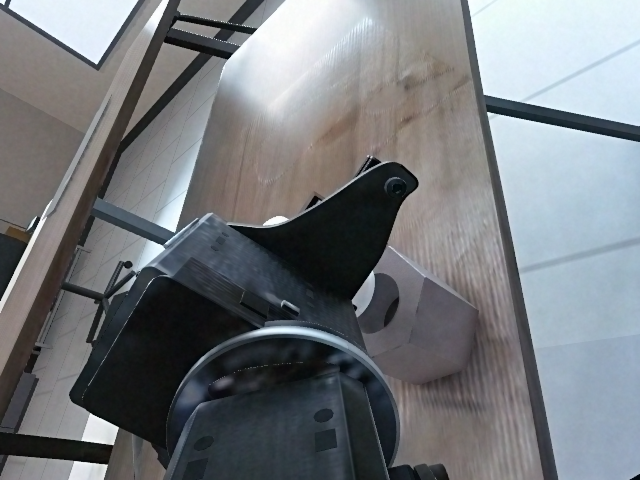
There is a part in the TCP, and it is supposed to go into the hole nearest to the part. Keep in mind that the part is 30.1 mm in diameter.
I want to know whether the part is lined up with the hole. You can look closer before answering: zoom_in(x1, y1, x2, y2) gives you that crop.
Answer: zoom_in(310, 220, 460, 370)
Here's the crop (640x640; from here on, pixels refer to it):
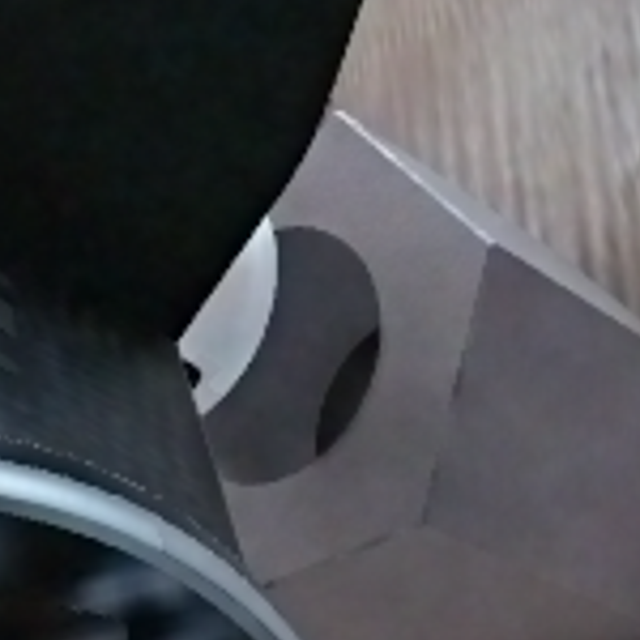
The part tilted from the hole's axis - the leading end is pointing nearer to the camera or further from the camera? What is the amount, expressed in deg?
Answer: 0°
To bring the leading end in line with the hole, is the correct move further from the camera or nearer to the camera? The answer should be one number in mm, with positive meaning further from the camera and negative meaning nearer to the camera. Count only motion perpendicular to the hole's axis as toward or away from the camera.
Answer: +2
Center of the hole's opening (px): (269, 352)
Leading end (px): (169, 300)
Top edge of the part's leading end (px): (229, 175)
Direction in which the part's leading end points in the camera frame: [0.71, 0.39, 0.59]
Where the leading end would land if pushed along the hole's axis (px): (283, 358)
